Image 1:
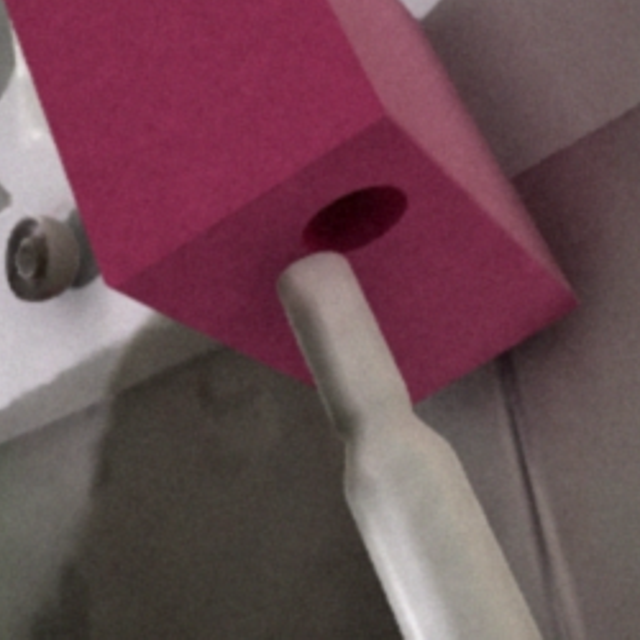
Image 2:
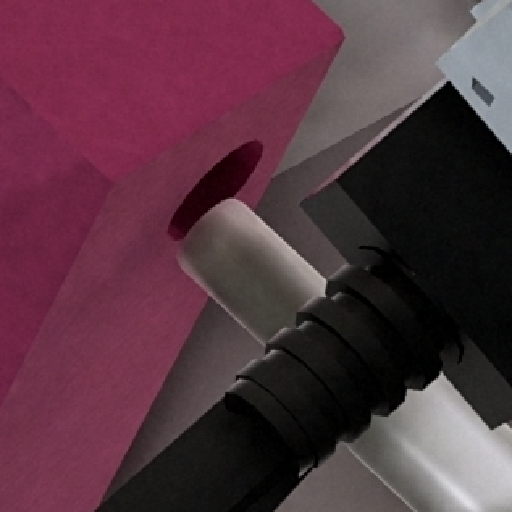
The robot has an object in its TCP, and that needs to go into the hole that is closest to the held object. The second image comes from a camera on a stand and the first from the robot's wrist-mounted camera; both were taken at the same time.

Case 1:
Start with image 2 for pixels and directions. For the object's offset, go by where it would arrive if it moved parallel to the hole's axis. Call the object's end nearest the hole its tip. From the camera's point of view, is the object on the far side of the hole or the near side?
The near side

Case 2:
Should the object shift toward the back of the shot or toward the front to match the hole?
Toward the back

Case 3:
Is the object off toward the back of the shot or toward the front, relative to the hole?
Toward the front

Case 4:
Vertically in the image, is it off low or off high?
Low

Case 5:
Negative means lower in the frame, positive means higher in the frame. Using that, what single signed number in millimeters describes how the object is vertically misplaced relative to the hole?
-2.4 mm

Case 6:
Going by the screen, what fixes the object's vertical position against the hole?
Bring it higher
